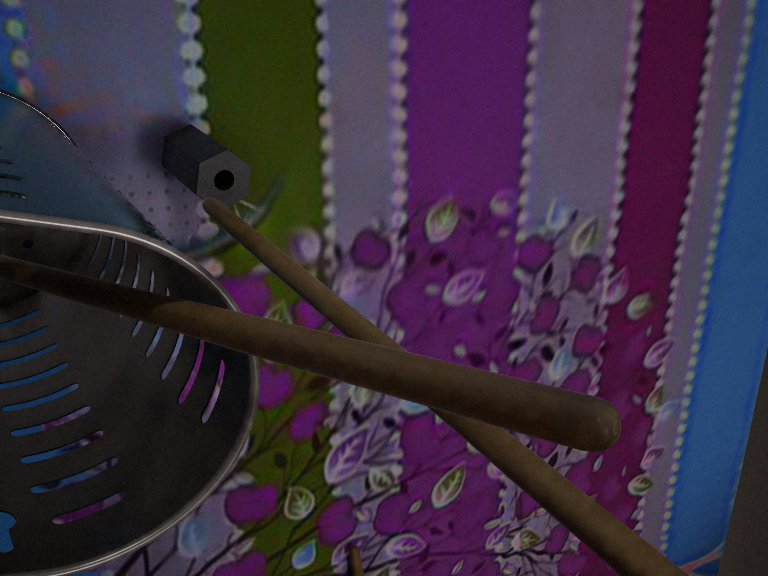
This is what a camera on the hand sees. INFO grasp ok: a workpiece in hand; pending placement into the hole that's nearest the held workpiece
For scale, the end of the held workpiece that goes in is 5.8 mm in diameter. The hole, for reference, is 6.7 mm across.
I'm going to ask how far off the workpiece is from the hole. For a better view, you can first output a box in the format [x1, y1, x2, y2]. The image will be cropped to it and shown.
[110, 130, 270, 290]
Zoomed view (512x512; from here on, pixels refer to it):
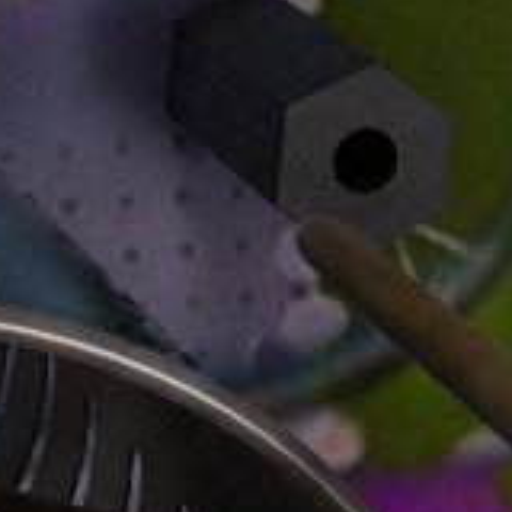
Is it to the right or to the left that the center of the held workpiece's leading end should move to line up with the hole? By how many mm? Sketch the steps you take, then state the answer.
Leading end at (310, 232), hole at (365, 161)
Gap along the axis ≈ 15.0 mm
Pushed straight in, it lands at (259, 189)
Its miss has a component of 107.9 px to the left
Scale that way ≈ 9.93 px/mm
Offset = 107.9 / 9.93 = 10.9 mm
=> 10.9 mm right
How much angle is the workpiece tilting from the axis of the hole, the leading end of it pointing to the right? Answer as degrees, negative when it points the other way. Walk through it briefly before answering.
Leading end at (310, 232)
20 mm back along its center line: (409, 314)
If it were straight, that would be at (385, 296)
The difference has a component of 23.5 px to the right
At about 10.99 px/mm, that's 23.5 / 10.99 = 2.1 mm
Its rear end leans asin(2.1 / 20) = 6° that way, so its leading end points to the left
=> -6
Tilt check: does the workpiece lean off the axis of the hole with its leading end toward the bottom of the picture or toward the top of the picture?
up
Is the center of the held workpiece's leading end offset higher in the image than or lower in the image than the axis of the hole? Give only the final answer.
lower
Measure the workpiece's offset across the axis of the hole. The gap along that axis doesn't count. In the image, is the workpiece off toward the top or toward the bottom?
Bottom
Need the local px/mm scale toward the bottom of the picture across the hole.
9.8
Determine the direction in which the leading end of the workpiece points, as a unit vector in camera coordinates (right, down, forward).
[-0.58, -0.43, 0.70]
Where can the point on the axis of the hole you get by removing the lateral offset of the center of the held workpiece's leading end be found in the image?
(420, 202)
